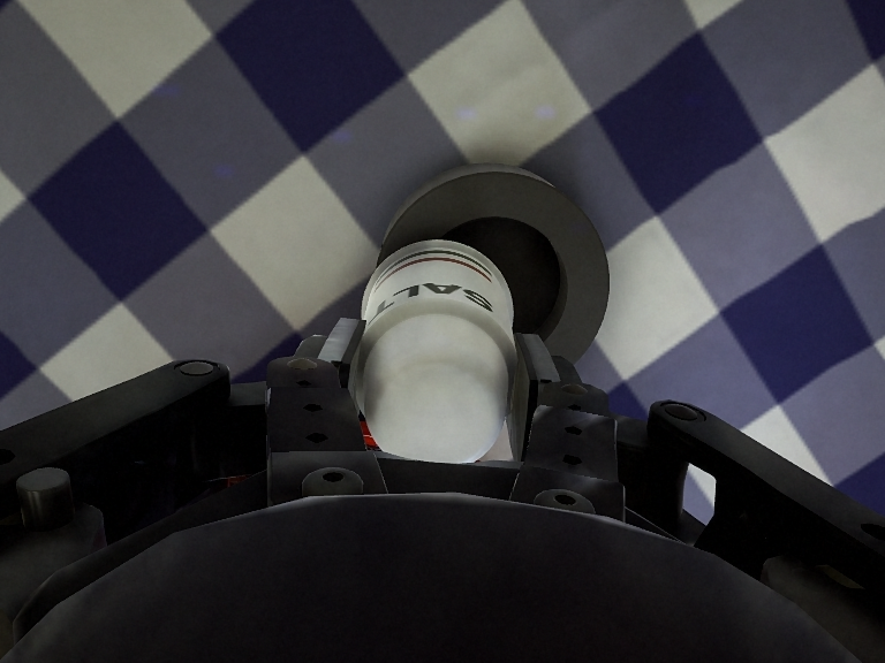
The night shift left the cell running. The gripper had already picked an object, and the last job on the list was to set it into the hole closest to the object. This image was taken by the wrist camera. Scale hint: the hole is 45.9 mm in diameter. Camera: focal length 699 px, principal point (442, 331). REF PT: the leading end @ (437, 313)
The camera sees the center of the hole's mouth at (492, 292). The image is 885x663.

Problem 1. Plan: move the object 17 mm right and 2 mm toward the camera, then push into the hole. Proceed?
Yes. It's already straight, so go ahead.
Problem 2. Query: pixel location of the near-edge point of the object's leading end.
(422, 240)
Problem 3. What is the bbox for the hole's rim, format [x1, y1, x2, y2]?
[416, 217, 567, 362]
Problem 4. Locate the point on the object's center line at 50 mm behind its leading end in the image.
(435, 376)
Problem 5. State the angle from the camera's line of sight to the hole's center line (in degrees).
17°
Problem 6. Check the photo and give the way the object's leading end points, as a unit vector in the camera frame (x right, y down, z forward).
[0.00, -0.32, 0.95]
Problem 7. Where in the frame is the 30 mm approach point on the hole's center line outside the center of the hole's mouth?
(502, 323)
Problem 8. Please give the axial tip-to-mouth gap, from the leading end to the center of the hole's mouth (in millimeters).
3 mm
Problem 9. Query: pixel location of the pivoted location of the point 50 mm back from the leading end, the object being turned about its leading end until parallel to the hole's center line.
(441, 376)
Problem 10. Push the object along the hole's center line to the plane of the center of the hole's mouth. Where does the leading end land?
(437, 309)
